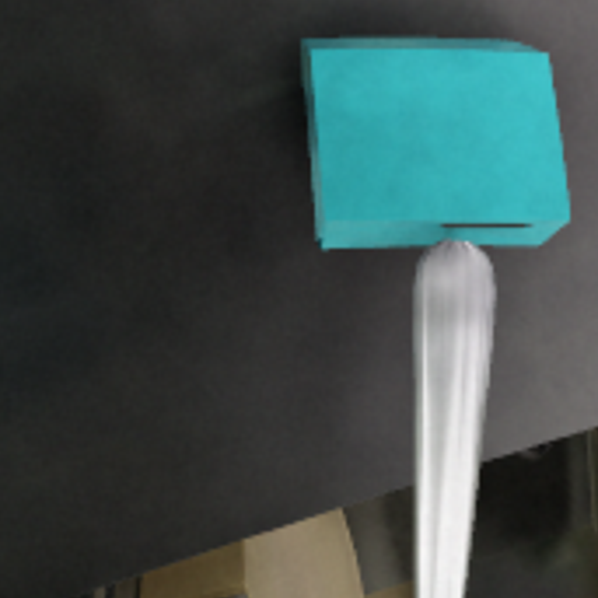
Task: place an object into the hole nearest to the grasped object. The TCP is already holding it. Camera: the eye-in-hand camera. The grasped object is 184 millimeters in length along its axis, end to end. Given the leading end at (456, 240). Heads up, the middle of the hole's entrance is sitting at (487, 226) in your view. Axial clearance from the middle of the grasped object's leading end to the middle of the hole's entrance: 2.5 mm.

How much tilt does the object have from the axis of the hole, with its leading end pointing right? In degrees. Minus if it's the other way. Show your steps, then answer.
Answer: Leading end at (456, 240)
50 mm back along its center line: (447, 510)
If it were straight, that would be at (475, 510)
The difference has a component of 28.0 px left
At about 5.45 px/mm, that's 28.0 / 5.45 = 5.1 mm
Its back end leans asin(5.1 / 50) = 6° that way, so its leading end points right
Answer: 6
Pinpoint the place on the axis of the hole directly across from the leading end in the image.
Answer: (488, 239)
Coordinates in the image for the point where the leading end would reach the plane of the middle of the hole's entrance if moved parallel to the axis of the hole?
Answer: (454, 228)
